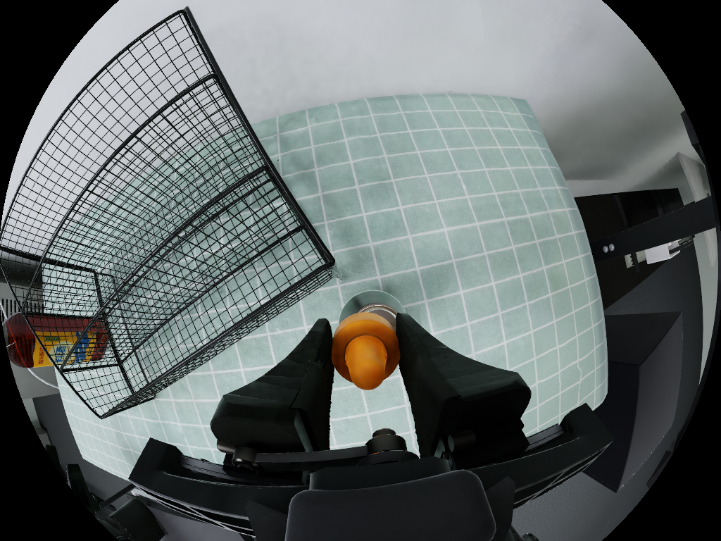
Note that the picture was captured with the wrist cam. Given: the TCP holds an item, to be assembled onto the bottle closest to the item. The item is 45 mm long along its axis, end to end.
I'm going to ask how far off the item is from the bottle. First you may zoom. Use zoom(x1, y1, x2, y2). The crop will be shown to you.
zoom(300, 280, 430, 410)
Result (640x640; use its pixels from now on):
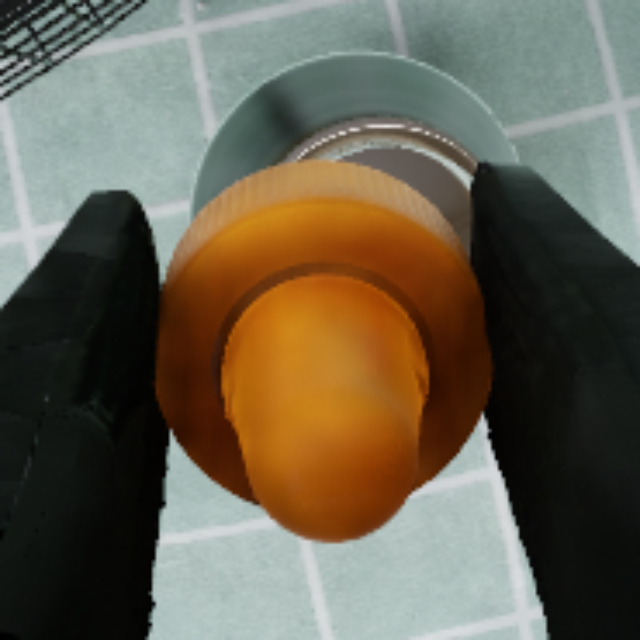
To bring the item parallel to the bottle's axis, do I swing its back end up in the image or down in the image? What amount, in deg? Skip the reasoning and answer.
up, 8°
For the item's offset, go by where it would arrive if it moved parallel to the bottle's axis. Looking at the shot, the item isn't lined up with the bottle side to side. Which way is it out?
Left
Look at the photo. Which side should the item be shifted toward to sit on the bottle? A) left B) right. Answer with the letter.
B
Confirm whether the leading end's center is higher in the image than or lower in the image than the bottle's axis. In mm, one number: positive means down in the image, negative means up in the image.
4.2
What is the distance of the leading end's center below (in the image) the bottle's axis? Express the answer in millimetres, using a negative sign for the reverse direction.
4.2
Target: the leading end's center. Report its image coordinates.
(319, 312)
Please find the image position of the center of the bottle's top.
(383, 250)
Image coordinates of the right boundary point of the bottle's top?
(490, 248)
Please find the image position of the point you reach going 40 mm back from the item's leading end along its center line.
(332, 465)
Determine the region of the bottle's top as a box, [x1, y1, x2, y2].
[274, 142, 490, 356]
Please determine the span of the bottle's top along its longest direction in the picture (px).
218 px
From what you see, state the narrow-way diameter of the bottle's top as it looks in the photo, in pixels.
209 px
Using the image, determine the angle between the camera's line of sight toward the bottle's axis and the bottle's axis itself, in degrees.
6°
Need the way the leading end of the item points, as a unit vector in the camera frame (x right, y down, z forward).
[-0.01, 0.02, 1.00]
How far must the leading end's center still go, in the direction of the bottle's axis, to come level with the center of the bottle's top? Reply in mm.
Can't tell exactly from nearly end-on: probably 12 to 28 mm. A look from the side would settle it.
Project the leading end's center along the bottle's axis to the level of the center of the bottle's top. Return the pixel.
(315, 285)
